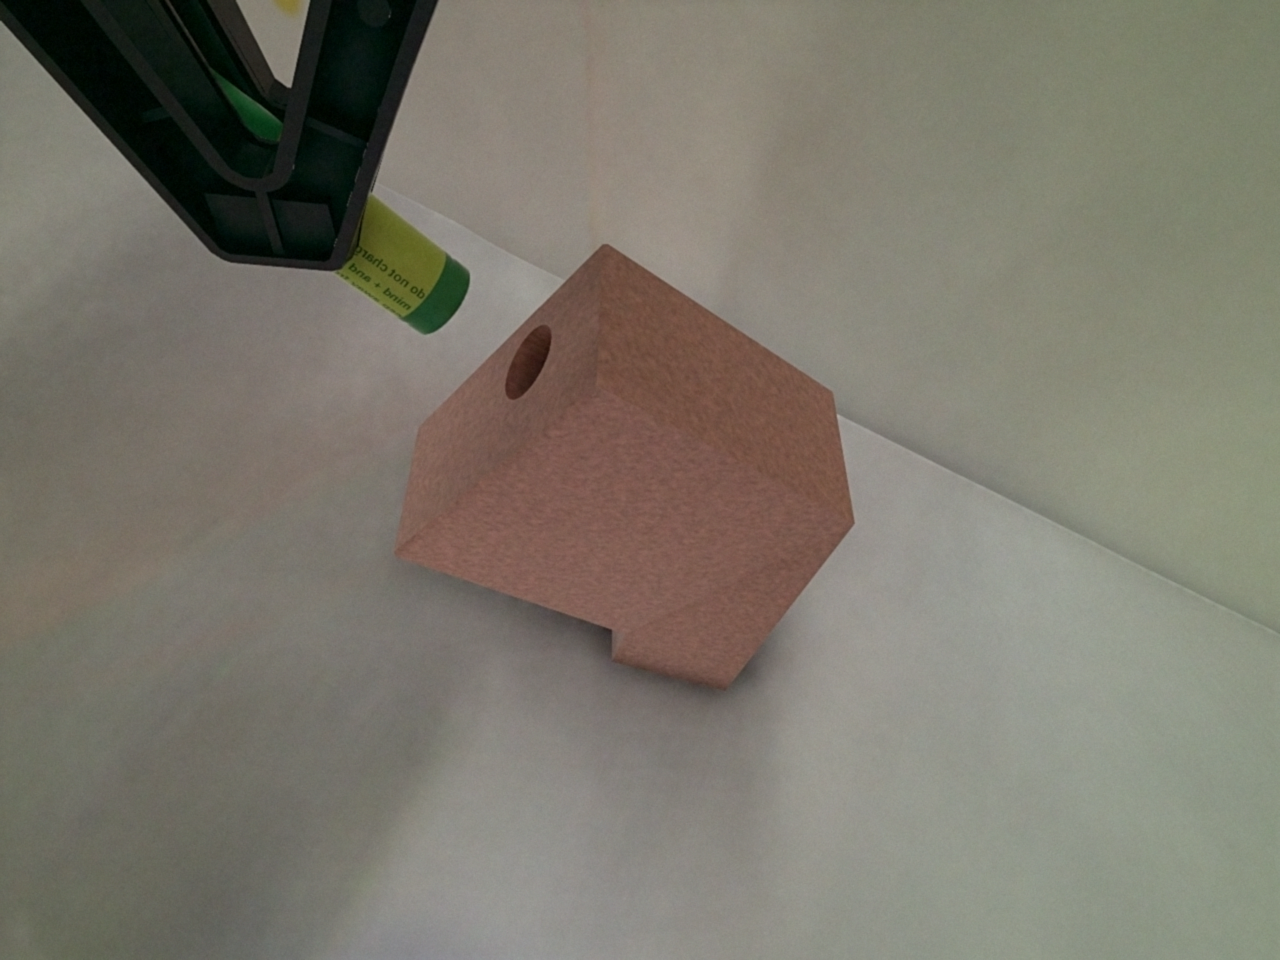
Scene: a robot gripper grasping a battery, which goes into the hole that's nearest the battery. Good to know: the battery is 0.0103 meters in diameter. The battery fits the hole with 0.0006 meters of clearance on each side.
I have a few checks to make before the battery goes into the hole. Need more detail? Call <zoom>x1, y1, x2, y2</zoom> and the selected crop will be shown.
<zoom>320, 140, 700, 520</zoom>
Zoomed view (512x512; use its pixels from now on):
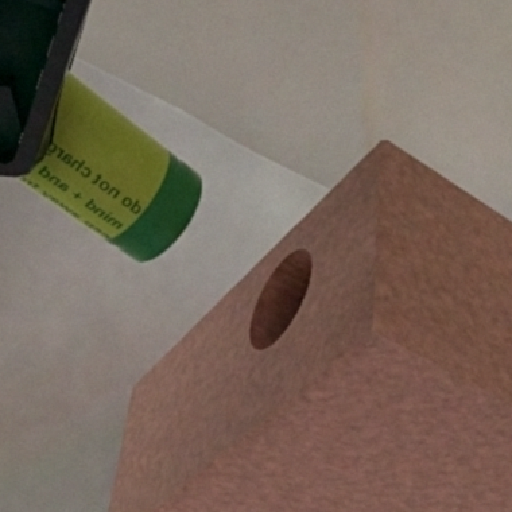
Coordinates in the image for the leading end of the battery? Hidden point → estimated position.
(178, 226)
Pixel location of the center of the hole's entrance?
(279, 299)
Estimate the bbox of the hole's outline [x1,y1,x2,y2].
[249, 248, 312, 350]
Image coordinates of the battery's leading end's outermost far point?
(161, 216)
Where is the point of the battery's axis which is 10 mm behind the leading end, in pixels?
(91, 161)
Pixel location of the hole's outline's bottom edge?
(254, 348)
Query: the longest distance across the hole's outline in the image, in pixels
111 px
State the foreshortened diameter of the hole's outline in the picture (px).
41 px
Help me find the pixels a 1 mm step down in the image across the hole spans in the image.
9.8
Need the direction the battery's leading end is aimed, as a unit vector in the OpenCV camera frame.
[0.64, 0.45, 0.62]
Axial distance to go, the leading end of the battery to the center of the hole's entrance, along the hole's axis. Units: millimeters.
12.7 mm
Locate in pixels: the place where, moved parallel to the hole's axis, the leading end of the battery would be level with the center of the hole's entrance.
(289, 285)
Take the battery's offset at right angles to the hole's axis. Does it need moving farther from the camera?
Yes.
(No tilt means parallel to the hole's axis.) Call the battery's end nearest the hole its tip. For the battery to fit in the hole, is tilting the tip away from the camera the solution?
No
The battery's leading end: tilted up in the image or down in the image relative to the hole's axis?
Down
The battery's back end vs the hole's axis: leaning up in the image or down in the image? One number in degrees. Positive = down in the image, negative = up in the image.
-8
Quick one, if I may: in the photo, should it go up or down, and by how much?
Down, 1.7 mm
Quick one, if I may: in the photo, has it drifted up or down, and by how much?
Up, 1.7 mm
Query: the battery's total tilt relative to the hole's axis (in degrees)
10°
